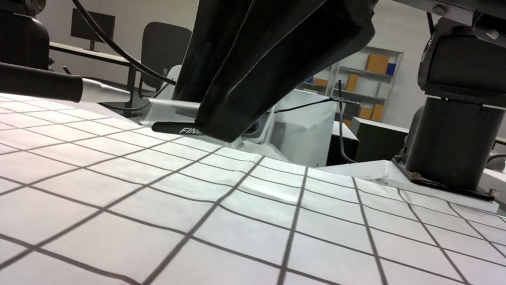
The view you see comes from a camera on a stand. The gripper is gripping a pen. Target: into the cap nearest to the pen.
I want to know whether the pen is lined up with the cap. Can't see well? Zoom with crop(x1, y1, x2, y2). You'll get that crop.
crop(50, 40, 200, 190)
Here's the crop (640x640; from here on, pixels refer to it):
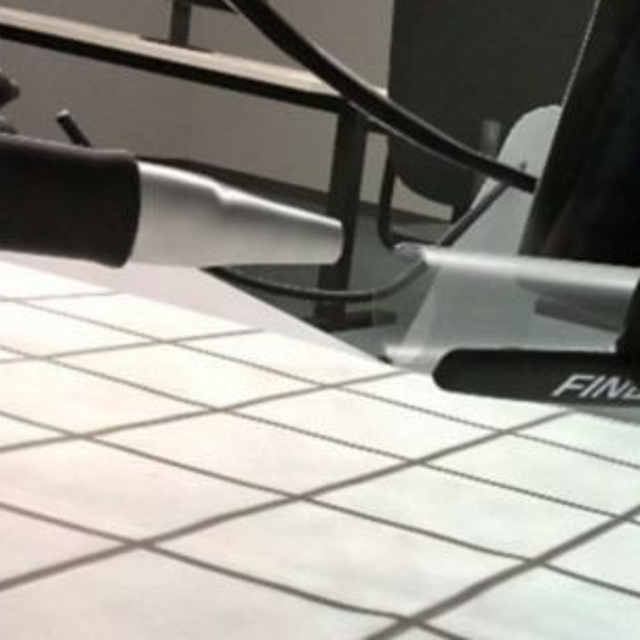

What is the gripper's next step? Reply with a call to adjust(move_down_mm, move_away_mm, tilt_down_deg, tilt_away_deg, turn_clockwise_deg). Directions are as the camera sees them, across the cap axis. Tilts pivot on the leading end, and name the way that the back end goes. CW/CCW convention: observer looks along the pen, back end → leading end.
adjust(4.6, -6.6, 3, -10, 0)
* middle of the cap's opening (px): [403, 304]
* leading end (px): [338, 242]
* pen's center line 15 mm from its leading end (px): [132, 211]
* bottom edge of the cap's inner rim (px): [400, 361]
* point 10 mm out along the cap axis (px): [279, 296]
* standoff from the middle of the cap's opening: 2 mm
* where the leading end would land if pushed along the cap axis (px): [364, 244]
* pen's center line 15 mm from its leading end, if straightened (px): [142, 221]
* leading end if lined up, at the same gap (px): [377, 303]
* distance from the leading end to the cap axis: 8 mm
